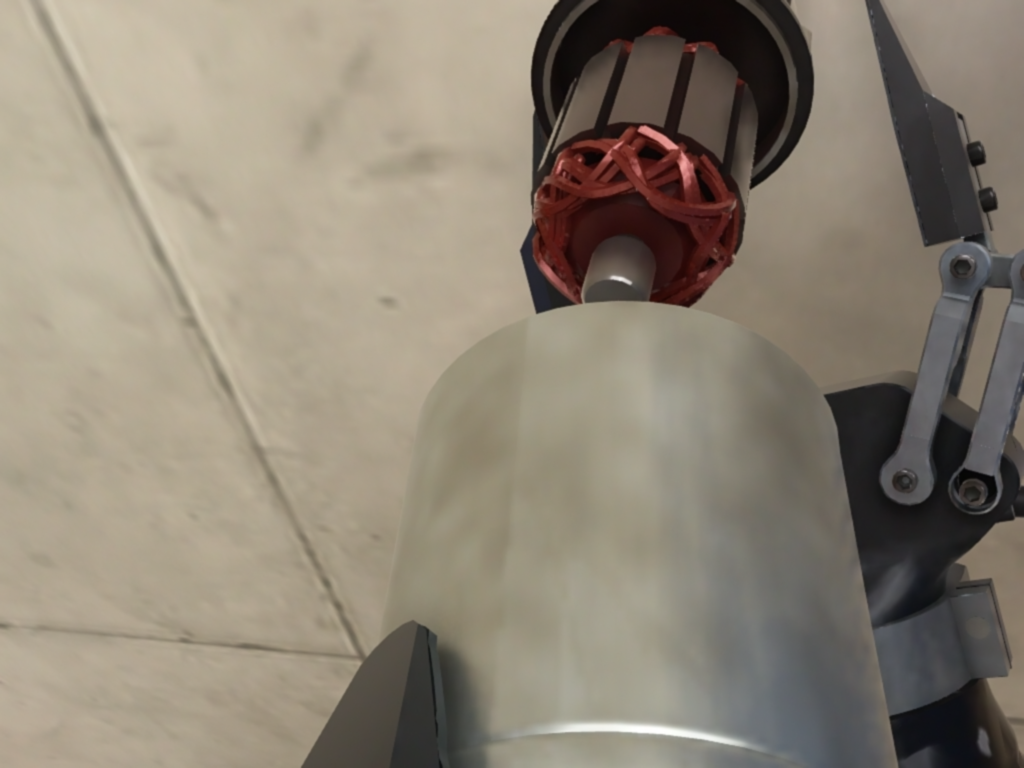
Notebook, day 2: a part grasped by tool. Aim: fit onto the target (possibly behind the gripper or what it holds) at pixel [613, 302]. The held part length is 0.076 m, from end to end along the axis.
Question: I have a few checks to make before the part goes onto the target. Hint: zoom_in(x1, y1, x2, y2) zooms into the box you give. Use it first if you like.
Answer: zoom_in(370, 60, 990, 680)
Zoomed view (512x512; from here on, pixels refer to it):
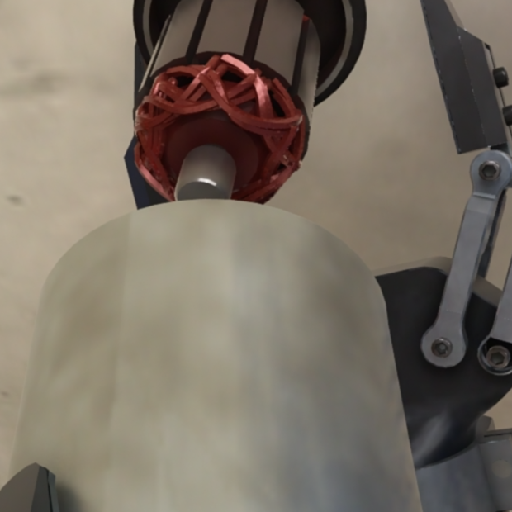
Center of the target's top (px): (201,200)
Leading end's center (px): (208,332)
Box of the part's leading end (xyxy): [36, 198, 386, 435]
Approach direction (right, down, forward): [0.23, -0.68, 0.70]
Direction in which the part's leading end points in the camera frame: [0.07, -0.69, 0.72]
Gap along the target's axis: 39 mm
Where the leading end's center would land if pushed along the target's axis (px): (238,190)
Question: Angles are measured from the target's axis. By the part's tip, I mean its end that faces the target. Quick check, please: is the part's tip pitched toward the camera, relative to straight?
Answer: No
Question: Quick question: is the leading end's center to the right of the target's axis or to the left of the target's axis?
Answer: Right
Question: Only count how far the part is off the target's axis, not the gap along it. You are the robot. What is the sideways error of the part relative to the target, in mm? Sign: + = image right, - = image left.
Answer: +7 mm
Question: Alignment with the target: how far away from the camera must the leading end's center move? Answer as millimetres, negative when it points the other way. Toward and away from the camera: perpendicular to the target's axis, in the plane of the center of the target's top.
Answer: 5
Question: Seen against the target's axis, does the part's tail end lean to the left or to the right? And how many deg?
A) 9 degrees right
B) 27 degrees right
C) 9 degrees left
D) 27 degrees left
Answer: A
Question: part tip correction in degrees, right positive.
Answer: 9
